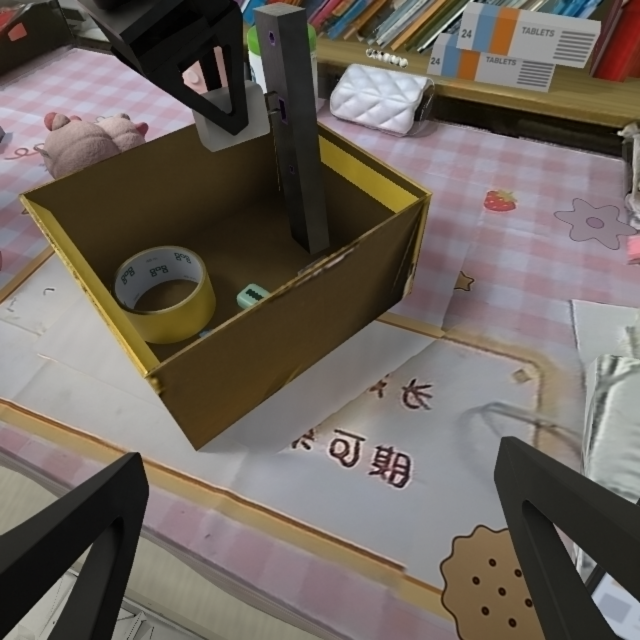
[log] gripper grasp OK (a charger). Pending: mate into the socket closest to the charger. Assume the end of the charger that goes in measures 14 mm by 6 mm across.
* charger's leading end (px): [277, 100]
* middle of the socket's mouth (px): [283, 110]
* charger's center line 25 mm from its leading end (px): [248, 110]
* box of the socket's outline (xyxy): [278, 98, 287, 122]
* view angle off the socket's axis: 66°
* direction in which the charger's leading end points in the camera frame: [0.84, -0.44, 0.33]
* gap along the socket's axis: 5 mm
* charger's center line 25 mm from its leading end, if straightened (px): [248, 110]
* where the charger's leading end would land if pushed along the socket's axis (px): [283, 99]
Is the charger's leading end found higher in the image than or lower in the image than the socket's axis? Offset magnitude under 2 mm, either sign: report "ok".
higher
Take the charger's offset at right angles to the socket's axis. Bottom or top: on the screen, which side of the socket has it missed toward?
top
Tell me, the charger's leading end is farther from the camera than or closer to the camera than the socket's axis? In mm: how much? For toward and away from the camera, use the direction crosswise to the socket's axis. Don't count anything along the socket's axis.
7 mm closer
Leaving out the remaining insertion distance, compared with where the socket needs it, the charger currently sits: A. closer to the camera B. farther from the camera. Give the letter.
A
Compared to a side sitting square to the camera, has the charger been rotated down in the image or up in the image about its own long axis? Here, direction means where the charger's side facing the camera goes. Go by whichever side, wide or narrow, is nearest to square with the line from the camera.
down
